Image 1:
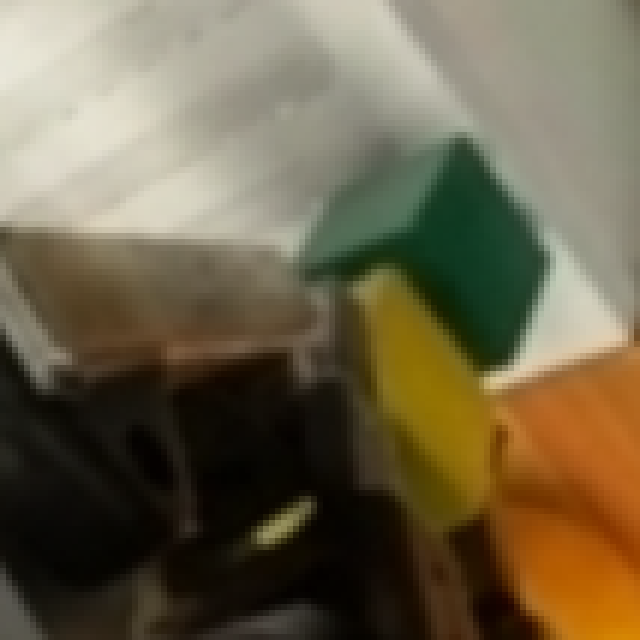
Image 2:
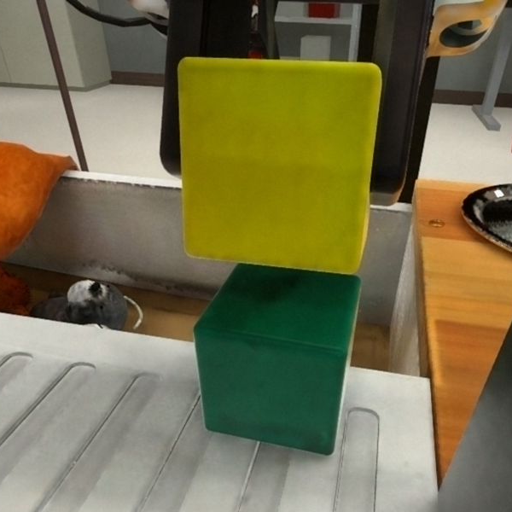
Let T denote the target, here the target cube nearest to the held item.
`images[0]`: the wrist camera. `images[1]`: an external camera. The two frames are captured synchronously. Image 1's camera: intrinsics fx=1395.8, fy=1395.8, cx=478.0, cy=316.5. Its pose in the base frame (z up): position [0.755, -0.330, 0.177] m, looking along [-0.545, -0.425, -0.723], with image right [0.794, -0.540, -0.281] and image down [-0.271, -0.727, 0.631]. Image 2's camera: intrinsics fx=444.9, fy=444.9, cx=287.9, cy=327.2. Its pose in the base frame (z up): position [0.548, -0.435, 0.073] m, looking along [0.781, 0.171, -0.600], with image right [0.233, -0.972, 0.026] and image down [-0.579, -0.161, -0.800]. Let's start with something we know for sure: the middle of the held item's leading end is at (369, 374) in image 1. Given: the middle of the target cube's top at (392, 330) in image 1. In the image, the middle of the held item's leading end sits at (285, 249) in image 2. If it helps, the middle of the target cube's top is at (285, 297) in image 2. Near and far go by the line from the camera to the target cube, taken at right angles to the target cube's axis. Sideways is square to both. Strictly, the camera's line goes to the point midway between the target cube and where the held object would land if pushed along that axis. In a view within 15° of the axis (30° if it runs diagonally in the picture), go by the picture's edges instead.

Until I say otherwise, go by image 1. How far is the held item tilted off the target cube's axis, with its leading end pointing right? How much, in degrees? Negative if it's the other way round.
-7
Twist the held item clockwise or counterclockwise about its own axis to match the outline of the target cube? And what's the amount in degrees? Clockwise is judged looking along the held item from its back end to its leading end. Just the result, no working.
clockwise, 1°
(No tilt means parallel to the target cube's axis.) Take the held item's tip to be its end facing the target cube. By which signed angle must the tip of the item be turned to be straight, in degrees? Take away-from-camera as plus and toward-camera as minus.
-13°
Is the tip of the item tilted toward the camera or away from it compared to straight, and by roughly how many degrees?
Away from the camera, 13°
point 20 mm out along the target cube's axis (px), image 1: (348, 416)
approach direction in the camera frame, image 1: [0.28, -0.63, 0.72]
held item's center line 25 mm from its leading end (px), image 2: (294, 103)
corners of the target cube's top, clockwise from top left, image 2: (239, 255), (364, 272), (347, 354), (189, 326)
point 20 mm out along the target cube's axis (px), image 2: (287, 202)
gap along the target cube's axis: 10.8 mm
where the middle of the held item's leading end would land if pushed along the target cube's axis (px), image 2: (284, 297)
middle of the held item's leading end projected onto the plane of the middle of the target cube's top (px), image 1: (392, 329)
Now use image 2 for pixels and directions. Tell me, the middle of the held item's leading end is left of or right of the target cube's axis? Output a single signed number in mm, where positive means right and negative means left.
-0.1
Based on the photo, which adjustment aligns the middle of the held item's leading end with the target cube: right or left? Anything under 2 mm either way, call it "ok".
ok
